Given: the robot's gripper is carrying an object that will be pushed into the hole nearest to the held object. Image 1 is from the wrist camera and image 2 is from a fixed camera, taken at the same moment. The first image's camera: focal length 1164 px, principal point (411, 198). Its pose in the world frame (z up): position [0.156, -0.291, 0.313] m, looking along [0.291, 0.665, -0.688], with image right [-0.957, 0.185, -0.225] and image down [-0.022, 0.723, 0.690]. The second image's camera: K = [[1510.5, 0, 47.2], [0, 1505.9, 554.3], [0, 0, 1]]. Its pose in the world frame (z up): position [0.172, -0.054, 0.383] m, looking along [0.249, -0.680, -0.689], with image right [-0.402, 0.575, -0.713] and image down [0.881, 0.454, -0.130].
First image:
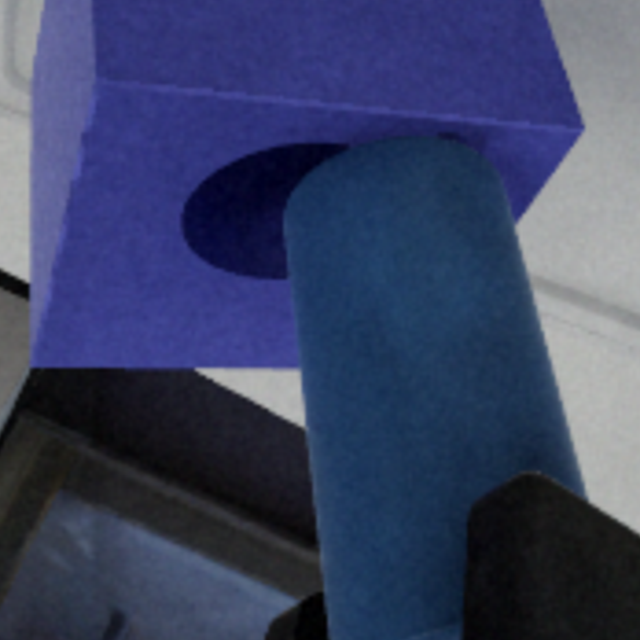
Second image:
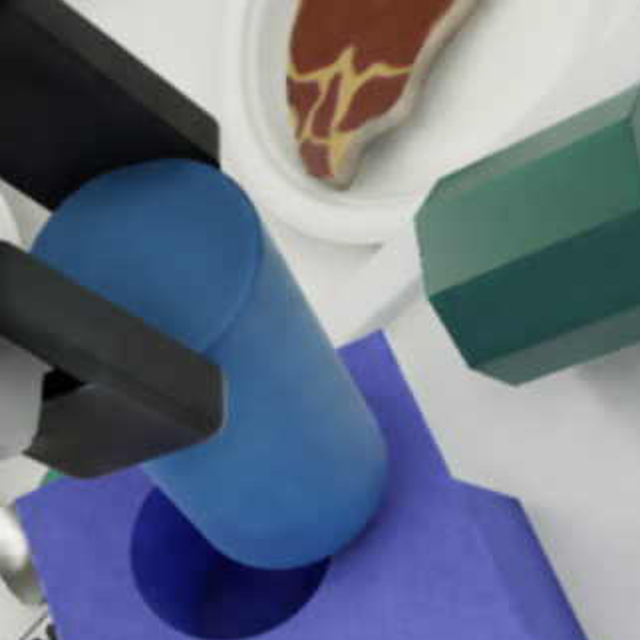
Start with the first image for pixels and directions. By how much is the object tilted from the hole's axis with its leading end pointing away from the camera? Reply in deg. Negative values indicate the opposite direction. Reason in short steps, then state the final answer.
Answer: Leading end at (394, 208)
30 mm back along its center line: (433, 409)
If it were straight, that would be at (439, 415)
The difference has a component of 6.5 px closer to the camera
At about 3.59 px/mm, that's 6.5 / 3.59 = 1.8 mm
Its rear end leans asin(1.8 / 30) = 3° that way, so its leading end points farther from the camera
Answer: 3

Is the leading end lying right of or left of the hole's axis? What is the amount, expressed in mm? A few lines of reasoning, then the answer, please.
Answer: Leading end at (394, 208), hole at (299, 216)
Gap along the axis ≈ 1.6 mm
Pushed straight in, it lands at (392, 199)
Its miss has a component of 94.7 px right
Scale that way ≈ 7.58 px/mm
Offset = 94.7 / 7.58 = 12.5 mm
Answer: right, 12.5 mm

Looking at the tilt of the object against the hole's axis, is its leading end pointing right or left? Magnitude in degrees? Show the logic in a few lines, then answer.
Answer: Leading end at (394, 208)
30 mm back along its center line: (433, 409)
If it were straight, that would be at (439, 415)
The difference has a component of 4.8 px left
At about 8.58 px/mm, that's 4.8 / 8.58 = 0.6 mm
Its rear end leans asin(0.6 / 30) = 1° that way, so its leading end points right
Answer: right, 1°
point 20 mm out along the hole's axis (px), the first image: (320, 349)
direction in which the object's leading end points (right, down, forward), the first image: [-0.16, -0.77, 0.62]
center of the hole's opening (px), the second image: (229, 540)
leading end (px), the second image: (287, 475)
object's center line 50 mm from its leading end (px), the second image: (167, 309)
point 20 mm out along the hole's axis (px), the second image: (191, 491)
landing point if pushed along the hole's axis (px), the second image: (289, 479)

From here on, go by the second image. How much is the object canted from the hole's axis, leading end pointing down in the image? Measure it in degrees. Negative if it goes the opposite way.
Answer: 2
